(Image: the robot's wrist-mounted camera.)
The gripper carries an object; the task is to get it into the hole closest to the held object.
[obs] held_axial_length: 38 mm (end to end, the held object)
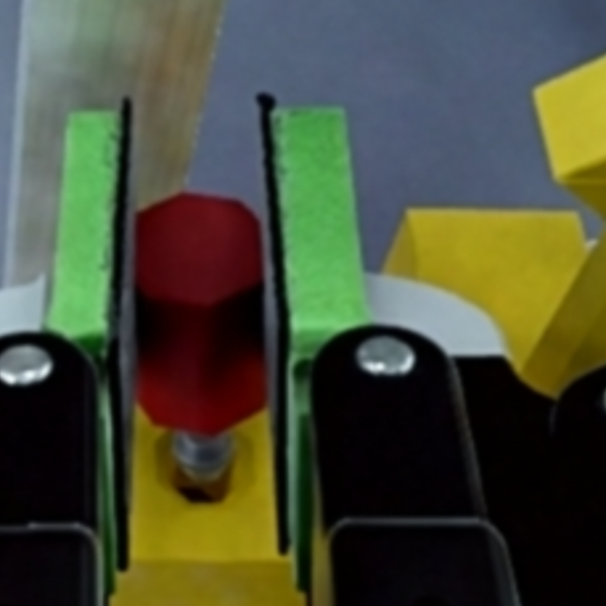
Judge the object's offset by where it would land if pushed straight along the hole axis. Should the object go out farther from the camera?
Yes

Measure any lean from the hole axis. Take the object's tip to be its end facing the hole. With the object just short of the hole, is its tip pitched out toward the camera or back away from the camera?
Out toward the camera

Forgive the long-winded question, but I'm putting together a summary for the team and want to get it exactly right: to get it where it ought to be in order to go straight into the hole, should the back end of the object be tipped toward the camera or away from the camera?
Toward

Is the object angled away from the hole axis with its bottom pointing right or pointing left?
Right

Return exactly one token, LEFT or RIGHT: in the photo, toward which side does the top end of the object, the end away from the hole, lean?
LEFT

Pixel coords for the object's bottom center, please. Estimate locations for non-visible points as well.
[204, 471]

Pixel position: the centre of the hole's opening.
[204, 461]

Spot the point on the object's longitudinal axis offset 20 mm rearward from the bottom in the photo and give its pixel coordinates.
[199, 359]

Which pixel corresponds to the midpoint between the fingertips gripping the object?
[193, 207]

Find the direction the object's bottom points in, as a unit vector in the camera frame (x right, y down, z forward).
[0.05, 0.79, 0.61]

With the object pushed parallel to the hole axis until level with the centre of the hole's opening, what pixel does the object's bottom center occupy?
[201, 478]

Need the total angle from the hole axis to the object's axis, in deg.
15
